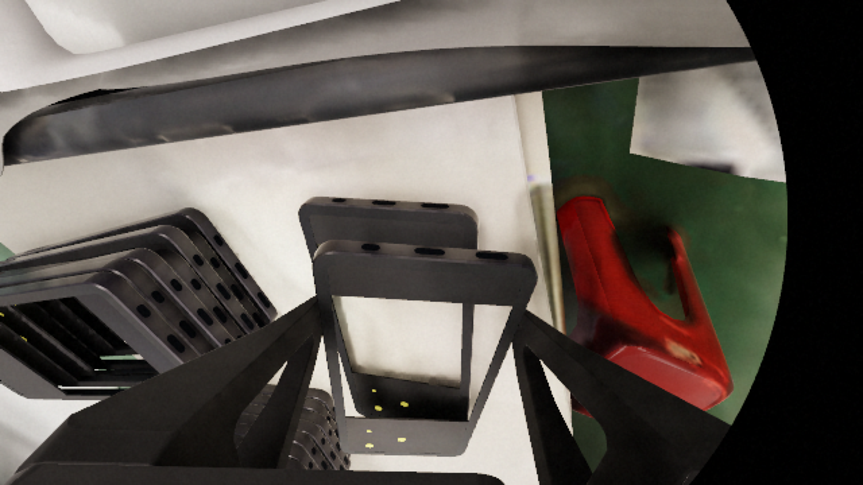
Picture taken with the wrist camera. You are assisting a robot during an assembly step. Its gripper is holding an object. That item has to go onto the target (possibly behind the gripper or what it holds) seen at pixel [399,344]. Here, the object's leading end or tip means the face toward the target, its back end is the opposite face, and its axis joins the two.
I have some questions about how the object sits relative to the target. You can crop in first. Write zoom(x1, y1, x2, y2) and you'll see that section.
zoom(170, 40, 600, 470)
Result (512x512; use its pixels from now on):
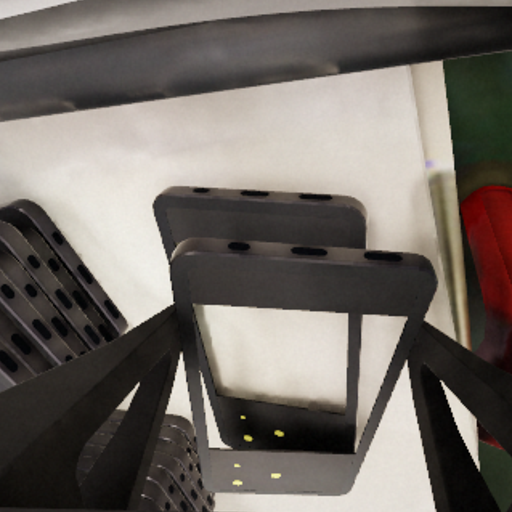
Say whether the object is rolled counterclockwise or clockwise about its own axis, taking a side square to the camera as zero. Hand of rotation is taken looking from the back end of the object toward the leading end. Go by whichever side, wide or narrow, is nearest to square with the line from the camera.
clockwise
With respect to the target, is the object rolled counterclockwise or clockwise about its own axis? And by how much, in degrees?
8.3° clockwise
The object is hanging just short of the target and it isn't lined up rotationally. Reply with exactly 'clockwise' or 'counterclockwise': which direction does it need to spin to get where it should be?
counterclockwise
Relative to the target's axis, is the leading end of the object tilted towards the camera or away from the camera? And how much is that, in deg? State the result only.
1.4° towards
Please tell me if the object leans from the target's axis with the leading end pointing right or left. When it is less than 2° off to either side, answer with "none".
left
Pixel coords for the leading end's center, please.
(288, 399)
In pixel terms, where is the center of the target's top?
(273, 362)
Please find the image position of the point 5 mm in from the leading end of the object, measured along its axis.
(288, 410)
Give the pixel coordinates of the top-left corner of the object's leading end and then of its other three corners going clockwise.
(171, 233), (440, 253), (348, 482), (206, 478)
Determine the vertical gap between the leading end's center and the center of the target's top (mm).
15.6
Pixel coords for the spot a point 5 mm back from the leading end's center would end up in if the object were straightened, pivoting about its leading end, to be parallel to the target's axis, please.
(285, 410)
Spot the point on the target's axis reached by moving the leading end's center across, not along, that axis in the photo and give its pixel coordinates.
(263, 393)
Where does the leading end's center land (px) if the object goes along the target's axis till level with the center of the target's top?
(297, 367)
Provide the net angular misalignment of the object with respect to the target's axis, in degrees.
12.0
